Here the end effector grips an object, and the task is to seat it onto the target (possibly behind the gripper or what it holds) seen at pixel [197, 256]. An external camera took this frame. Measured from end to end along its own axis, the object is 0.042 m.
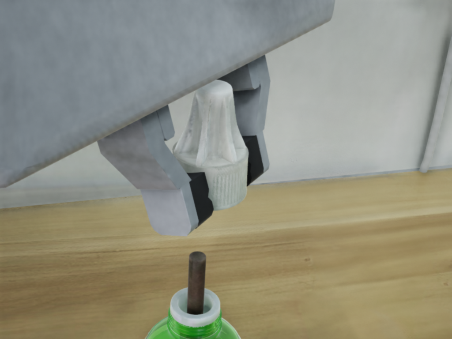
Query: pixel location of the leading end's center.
(208, 191)

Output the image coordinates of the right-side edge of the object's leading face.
(246, 192)

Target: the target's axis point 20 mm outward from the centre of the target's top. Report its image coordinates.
(199, 213)

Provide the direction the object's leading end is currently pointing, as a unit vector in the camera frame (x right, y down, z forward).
[-0.06, 0.88, 0.48]

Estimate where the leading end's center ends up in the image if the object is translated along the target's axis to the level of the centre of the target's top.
(204, 258)

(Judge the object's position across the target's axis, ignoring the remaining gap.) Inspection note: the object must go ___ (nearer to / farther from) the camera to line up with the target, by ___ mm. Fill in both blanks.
Farther from, 1.2 mm

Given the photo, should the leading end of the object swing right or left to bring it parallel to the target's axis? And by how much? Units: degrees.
0°

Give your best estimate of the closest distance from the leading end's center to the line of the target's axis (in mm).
3.1
